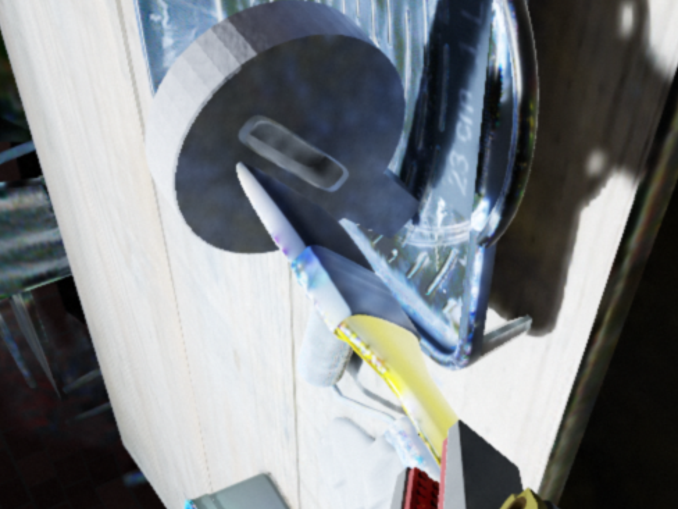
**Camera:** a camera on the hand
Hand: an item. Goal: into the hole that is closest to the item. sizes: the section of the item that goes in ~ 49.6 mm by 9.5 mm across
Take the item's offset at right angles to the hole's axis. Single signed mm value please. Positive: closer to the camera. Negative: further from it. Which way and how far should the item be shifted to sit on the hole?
-8.6
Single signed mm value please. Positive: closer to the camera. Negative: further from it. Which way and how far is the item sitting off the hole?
8.6
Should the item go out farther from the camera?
Yes
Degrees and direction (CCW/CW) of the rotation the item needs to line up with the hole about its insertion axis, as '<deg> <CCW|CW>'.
2 CCW
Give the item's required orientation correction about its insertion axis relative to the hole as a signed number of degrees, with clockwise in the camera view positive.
-2°
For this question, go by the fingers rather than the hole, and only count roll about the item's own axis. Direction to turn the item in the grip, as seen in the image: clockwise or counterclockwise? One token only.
counterclockwise
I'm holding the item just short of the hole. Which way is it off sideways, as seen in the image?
Left.
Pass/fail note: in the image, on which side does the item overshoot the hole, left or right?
Left
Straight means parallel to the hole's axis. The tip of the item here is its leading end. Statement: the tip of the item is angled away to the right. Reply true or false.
true
